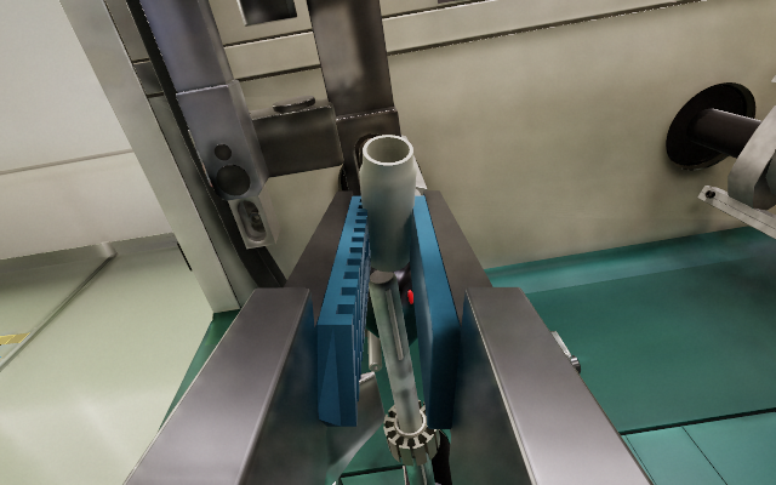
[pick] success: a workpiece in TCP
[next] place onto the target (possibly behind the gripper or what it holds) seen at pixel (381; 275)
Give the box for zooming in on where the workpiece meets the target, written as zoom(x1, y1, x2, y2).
zoom(280, 120, 480, 320)
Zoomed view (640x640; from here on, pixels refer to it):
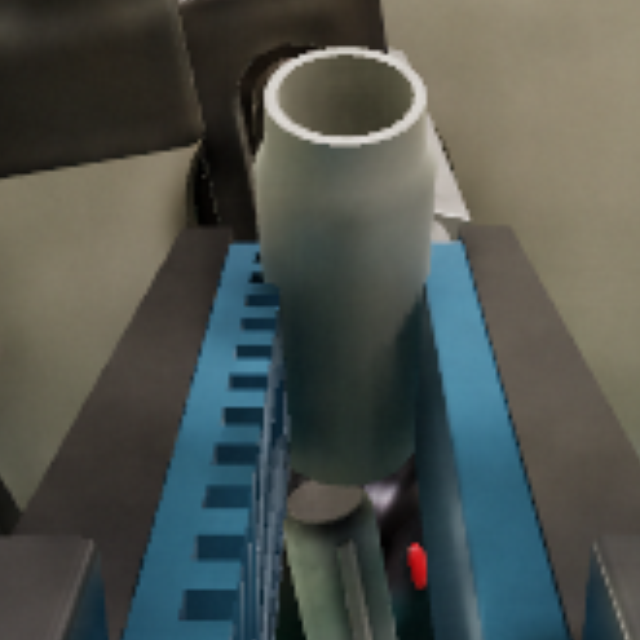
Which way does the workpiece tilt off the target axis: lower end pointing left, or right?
Left
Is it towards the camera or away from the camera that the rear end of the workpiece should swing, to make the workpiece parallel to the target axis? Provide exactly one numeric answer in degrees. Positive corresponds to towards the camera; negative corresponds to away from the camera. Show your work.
If it were straight, the workpiece would be seen about 58° from end-on
It's seen about 39° from end-on
Its rear end leans 58 - 39 = 19° towards the camera, so its lower end points away from the camera
Answer: -19
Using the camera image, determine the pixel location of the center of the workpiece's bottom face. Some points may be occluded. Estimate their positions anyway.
(346, 432)
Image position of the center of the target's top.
(323, 498)
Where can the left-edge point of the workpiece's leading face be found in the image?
(273, 441)
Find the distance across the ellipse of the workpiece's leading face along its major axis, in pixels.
145
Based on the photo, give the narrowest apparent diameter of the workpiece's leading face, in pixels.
112
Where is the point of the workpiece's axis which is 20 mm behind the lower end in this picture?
(345, 233)
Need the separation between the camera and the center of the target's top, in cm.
9.7 cm
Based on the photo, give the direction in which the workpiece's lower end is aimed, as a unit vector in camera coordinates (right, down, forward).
[0.00, 0.65, 0.76]
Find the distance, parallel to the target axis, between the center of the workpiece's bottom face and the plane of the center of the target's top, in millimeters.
5.6 mm
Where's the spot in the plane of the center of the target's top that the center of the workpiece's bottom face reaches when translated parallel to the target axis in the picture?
(356, 491)
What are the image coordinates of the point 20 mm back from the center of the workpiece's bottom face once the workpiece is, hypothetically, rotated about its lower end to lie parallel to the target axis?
(301, 184)
